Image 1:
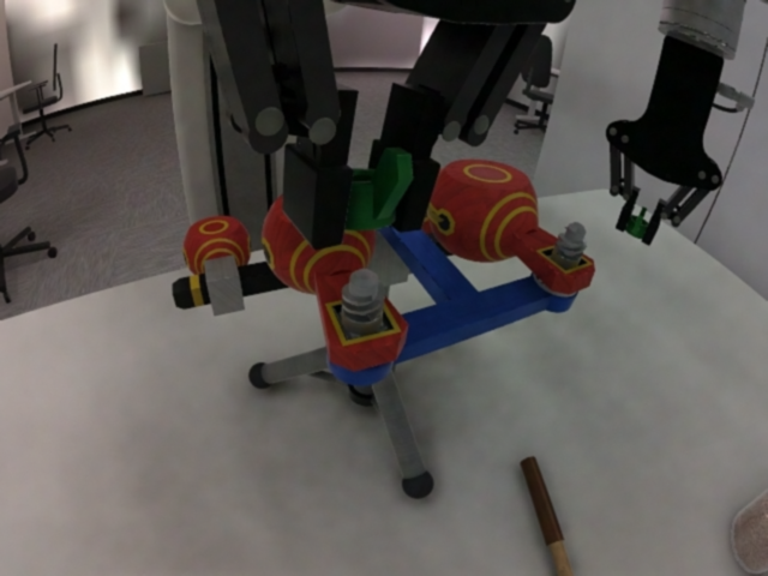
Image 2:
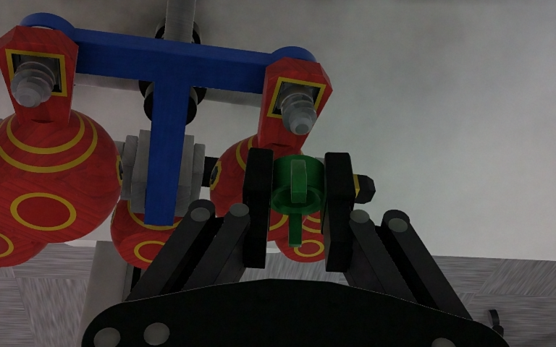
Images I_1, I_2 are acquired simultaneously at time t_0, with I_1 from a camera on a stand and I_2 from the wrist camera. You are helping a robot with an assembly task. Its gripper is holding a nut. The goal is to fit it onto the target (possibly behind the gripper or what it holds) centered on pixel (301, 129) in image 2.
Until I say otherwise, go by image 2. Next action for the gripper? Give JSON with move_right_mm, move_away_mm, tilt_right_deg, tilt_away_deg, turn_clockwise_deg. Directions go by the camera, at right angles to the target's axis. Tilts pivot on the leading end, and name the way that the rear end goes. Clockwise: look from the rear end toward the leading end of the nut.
{"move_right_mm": 3.1, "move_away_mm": -6.8, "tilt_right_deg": 6, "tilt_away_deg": -10, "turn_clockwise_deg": 0}
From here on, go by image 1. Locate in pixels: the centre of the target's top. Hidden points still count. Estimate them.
[364, 273]
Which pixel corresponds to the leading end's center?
[357, 219]
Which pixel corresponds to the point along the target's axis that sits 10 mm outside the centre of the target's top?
[366, 238]
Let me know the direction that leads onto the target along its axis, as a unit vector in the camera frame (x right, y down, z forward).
[-0.09, 0.78, 0.62]
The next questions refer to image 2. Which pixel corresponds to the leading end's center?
[296, 170]
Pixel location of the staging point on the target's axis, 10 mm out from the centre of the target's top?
[304, 151]
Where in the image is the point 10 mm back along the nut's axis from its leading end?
[296, 198]
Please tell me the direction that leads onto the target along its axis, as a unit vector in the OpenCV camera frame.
[-0.06, -0.71, 0.71]
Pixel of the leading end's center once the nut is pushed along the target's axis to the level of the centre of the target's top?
[293, 147]
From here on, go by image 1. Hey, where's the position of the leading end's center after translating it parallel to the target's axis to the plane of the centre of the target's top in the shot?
[355, 256]
